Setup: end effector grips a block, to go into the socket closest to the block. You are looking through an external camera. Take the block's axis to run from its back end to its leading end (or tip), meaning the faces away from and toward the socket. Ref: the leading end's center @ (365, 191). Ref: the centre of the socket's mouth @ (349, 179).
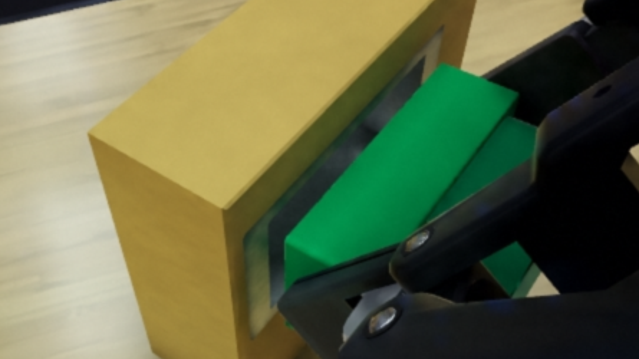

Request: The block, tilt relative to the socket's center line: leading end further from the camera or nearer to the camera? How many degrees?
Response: 0°
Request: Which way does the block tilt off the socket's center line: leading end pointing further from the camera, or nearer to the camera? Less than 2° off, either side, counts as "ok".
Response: ok
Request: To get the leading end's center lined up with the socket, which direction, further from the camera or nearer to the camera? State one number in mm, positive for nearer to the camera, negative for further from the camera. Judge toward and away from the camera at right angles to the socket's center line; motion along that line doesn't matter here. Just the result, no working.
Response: -6.0
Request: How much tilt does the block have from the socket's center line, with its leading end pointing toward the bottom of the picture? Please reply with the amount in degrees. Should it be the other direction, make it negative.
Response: 1
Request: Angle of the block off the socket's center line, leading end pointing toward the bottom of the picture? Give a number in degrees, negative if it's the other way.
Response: 1
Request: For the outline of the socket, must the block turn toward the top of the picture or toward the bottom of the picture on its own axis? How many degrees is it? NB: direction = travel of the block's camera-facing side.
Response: 0°
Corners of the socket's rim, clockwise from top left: (426, 53), (409, 148), (270, 310), (267, 223)
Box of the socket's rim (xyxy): [267, 53, 426, 310]
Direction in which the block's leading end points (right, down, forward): [-0.79, -0.44, 0.42]
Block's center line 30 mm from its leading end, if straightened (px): (489, 253)
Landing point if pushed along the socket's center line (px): (340, 179)
